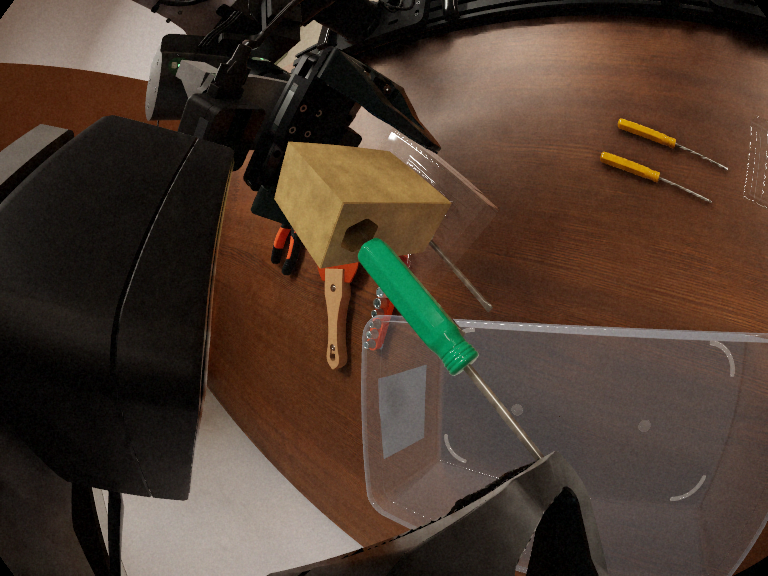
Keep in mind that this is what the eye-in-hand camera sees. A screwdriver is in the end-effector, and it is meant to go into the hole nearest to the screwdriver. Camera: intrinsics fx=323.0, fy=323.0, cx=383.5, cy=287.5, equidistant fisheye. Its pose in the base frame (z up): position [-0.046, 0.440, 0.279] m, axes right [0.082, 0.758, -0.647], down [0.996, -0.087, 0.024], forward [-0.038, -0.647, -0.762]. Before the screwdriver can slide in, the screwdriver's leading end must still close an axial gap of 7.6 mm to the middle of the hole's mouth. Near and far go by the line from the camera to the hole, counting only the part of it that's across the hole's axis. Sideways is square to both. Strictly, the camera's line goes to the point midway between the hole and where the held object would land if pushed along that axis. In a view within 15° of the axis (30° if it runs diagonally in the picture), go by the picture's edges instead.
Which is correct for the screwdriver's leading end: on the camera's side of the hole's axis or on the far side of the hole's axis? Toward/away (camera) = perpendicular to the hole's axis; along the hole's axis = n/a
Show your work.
Leading end at (368, 247), hole at (359, 235)
Gap along the axis ≈ 7.6 mm
Pushed straight in, it lands at (357, 233)
Its miss has a component of 2.9 px towards the camera
Scale that way ≈ 1.63 px/mm
Offset = 2.9 / 1.63 = 1.8 mm
=> Camera's side
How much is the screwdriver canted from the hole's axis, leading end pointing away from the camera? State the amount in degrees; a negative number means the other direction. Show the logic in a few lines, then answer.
Leading end at (368, 247)
50 mm back along its center line: (461, 360)
If it were straight, that would be at (461, 359)
The difference has a component of 0.4 px away from the camera
At about 0.48 px/mm, that's 0.4 / 0.48 = 0.8 mm
Its rear end leans asin(0.8 / 50) = 1° that way, so its leading end points towards the camera
=> -1
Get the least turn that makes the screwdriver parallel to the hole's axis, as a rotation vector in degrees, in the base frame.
[0, -1, 0]
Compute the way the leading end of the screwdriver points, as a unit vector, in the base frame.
[-0.77, -0.64, 0.01]
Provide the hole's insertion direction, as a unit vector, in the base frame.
[-0.76, -0.65, 0.00]
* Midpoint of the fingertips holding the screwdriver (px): (561, 471)
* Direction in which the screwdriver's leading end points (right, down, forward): [-0.56, -0.71, 0.44]
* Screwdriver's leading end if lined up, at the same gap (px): (370, 249)
